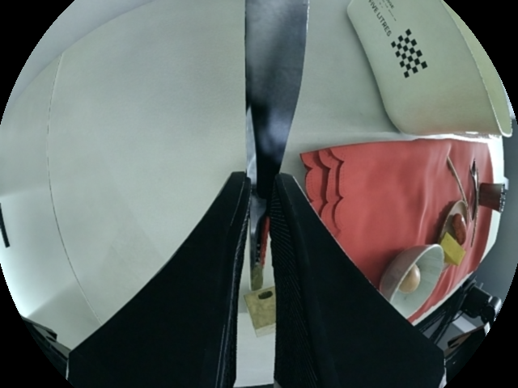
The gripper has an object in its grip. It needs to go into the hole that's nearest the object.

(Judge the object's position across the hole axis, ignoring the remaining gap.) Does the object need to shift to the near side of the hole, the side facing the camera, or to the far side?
far
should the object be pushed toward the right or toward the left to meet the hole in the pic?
toward the right
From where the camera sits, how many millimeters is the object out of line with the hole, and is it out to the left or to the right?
8.2 mm, to the left
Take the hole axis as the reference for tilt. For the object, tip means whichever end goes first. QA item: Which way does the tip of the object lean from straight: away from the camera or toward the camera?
The tip leans 7.4° away from the camera.
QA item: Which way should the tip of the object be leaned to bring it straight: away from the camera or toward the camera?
The tip should be leaned 7.4° toward the camera.
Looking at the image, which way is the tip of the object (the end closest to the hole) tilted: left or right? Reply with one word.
left
